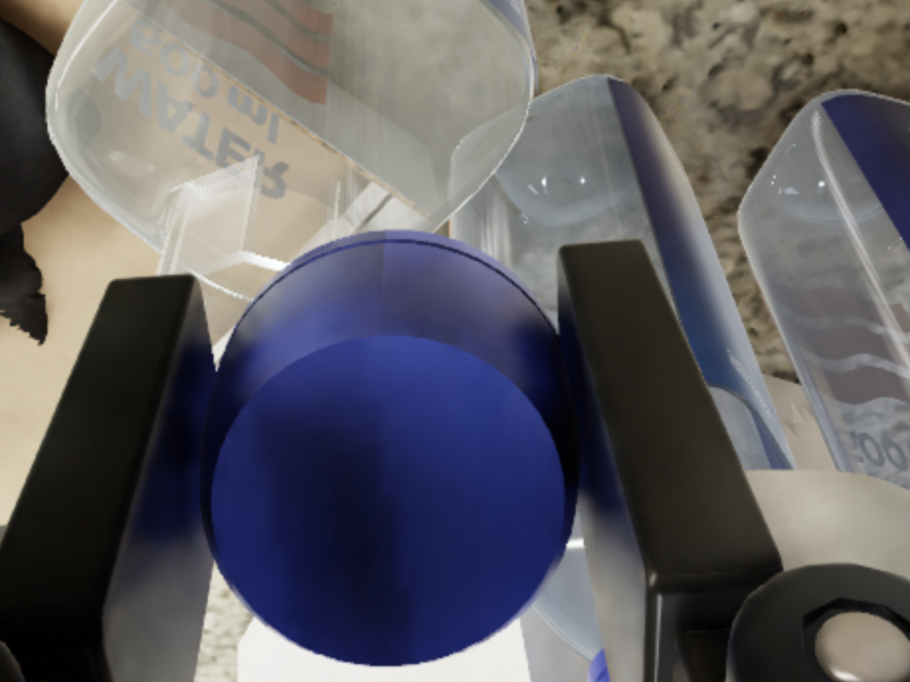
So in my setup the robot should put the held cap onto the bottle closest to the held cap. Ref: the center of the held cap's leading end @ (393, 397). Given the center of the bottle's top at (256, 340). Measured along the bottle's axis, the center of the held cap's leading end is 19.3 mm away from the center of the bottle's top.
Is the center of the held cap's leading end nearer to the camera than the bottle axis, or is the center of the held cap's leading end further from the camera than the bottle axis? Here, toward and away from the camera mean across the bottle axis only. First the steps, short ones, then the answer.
Leading end at (393, 397), bottle at (256, 340)
Gap along the axis ≈ 19.3 mm
Pushed straight on, it lands at (393, 257)
Its miss has a component of 91.4 px nearer to the camera
Scale that way ≈ 6.79 px/mm
Offset = 91.4 / 6.79 = 13.5 mm
Final answer: Nearer
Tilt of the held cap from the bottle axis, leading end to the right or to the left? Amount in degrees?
4° right
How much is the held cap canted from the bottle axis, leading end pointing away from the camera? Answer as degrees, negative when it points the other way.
27
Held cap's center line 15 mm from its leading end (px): (389, 467)
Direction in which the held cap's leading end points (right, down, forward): [0.00, -0.16, 0.99]
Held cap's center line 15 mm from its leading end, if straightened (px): (393, 541)
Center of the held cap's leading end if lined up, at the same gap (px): (235, 483)
